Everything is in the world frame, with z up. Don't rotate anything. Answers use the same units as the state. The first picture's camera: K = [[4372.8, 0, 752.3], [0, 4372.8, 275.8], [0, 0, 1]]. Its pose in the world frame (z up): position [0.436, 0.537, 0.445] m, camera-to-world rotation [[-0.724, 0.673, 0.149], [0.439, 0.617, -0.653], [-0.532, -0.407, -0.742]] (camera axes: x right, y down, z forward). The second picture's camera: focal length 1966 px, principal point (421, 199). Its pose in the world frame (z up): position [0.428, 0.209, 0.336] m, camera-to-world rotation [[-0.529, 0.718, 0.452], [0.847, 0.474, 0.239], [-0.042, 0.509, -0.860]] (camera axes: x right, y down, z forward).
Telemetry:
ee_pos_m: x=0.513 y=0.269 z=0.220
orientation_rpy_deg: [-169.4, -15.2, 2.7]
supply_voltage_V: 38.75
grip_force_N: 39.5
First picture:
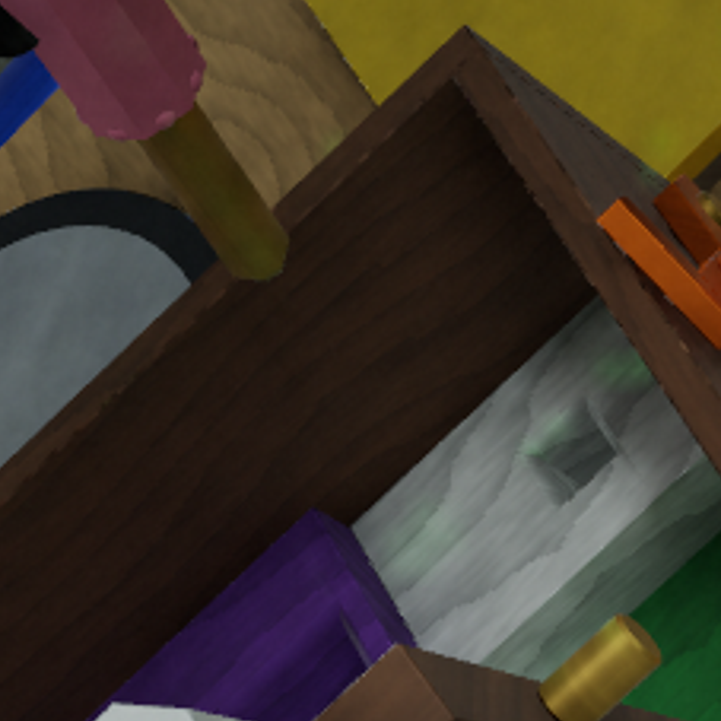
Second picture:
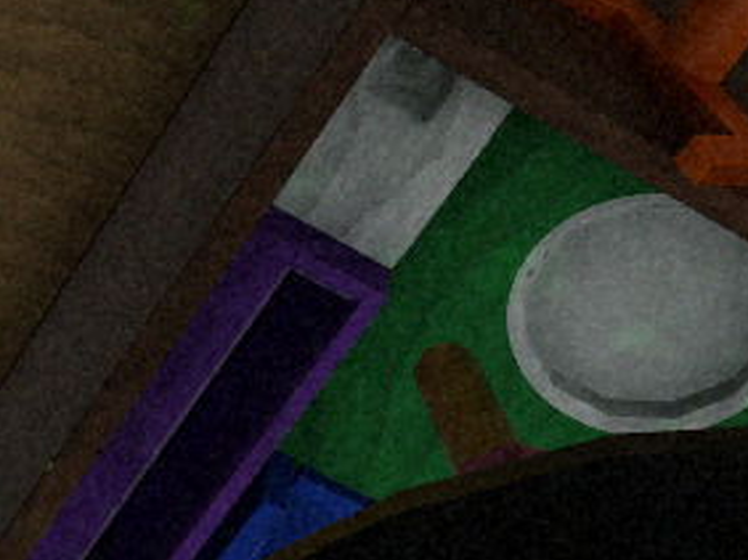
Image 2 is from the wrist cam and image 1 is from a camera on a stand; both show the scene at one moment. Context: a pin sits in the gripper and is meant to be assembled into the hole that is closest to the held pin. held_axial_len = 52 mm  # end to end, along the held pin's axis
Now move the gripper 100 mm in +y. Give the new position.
x=0.513 y=0.369 z=0.220

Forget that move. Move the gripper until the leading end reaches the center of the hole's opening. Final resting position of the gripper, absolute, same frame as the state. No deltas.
x=0.513 y=0.263 z=0.167
